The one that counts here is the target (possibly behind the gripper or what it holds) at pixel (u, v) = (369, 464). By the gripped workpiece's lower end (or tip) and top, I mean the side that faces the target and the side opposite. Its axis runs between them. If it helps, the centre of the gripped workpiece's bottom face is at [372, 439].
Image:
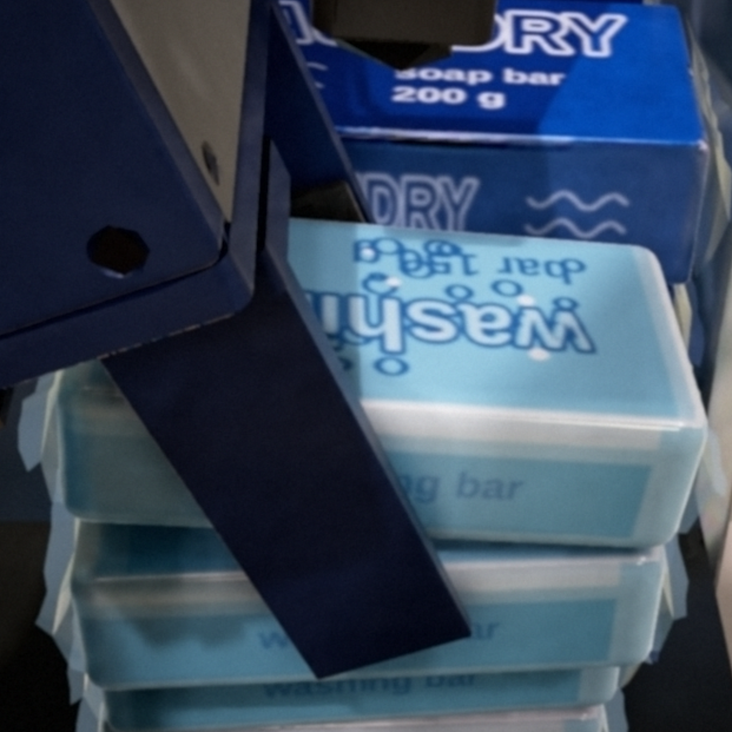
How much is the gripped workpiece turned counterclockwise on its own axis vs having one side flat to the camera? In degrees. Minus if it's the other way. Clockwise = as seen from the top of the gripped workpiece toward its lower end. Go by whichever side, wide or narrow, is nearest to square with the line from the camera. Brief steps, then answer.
Across its lower end, its midline runs from [86, 422] to [642, 454]
Square to the camera, that would run from [92, 401] to [646, 475]
So it's rolled about 7° counterclockwise
Answer: 7
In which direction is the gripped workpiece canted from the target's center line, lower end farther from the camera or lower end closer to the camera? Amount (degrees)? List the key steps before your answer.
If it were straight, the gripped workpiece would be seen about 49° from end-on
It's seen about 49° from end-on
Its top leans 49 - 49 = 0°
Answer: 0°
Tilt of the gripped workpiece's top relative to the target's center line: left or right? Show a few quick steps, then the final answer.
Lower end at [372, 439]
20 mm back along its center line: [385, 346]
If it were straight, that would be at [372, 345]
The difference has a component of 13.0 px right
At about 6.22 px/mm, that's 13.0 / 6.22 = 2.1 mm
Its top leans asin(2.1 / 20) = 6° that way, so its lower end points left
Answer: right
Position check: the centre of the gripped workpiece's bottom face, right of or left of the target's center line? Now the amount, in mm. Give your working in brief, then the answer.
Lower end at [372, 439], target at [369, 464]
Gap along the axis ≈ 6.1 mm
Pushed straight on, it lands at [373, 466]
Its miss has a component of 4.0 px right
Scale that way ≈ 5.83 px/mm
Offset = 4.0 / 5.83 = 0.7 mm
Answer: right, 0.7 mm
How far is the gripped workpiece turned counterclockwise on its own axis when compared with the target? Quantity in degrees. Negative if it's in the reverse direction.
-1
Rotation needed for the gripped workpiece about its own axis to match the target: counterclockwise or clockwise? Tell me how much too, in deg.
counterclockwise, 1°
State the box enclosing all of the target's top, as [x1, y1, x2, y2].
[73, 371, 663, 576]
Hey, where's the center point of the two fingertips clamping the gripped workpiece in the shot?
[385, 513]
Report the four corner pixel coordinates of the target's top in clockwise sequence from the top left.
[104, 384], [614, 371], [663, 553], [73, 576]
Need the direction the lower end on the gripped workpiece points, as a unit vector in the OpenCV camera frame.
[-0.15, 0.78, 0.61]
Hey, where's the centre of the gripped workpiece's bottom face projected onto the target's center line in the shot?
[368, 437]
